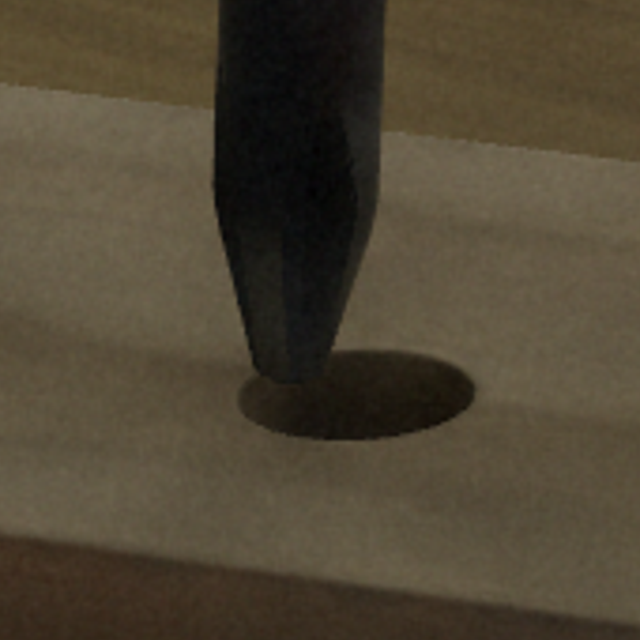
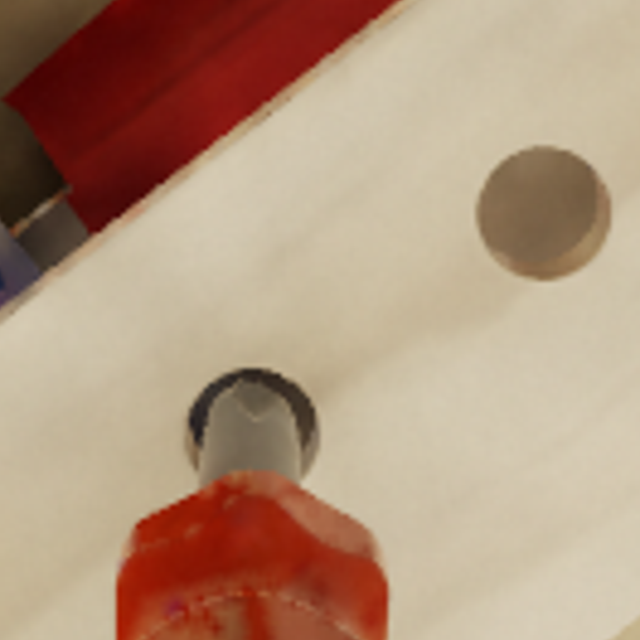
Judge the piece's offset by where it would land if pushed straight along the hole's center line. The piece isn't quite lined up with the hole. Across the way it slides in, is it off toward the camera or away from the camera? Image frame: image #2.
toward
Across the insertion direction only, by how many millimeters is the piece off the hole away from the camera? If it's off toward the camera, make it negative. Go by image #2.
-4.8 mm
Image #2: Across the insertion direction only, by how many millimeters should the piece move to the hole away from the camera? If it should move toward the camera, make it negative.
+4.8 mm
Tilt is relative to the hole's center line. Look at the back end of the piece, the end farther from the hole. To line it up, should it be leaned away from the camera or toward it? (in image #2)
Toward it
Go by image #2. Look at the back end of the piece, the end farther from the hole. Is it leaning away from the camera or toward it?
Away
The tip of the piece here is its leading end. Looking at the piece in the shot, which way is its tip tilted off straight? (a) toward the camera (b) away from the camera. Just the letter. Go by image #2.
a
